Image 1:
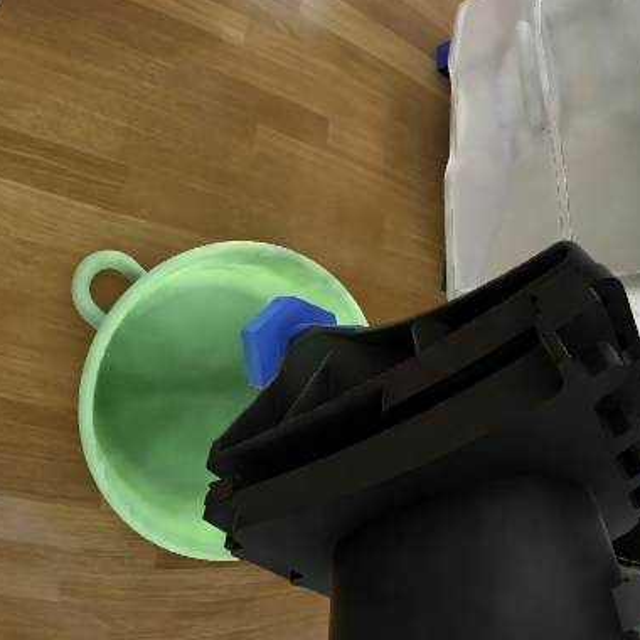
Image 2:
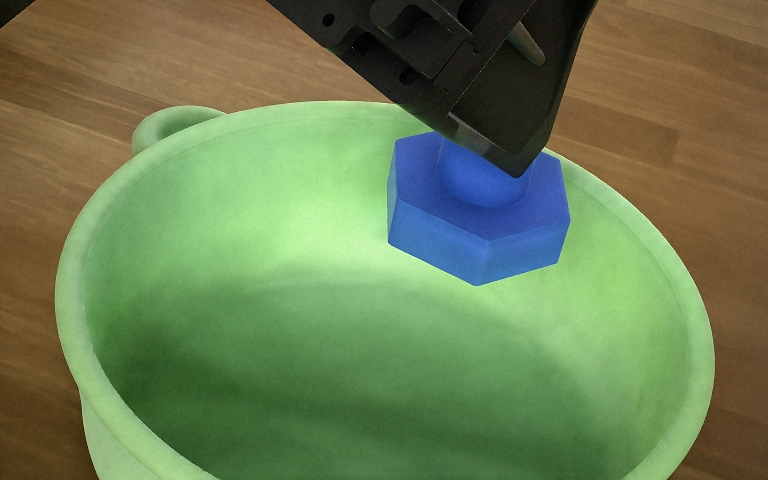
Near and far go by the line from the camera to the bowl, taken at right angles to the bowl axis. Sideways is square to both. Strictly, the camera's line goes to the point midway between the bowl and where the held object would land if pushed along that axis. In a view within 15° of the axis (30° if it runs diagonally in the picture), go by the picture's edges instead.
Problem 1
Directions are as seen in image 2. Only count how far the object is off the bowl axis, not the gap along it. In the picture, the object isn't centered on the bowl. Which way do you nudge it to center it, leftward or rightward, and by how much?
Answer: Leftward, 16.0 mm

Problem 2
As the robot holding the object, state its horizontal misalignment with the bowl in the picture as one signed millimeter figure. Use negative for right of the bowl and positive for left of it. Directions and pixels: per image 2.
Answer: -16.0 mm

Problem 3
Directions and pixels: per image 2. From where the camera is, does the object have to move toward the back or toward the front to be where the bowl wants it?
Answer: front

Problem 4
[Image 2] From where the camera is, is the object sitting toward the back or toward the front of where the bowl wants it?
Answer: back

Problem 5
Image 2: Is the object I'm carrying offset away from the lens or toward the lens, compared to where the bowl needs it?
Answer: It's offset away from the lens.
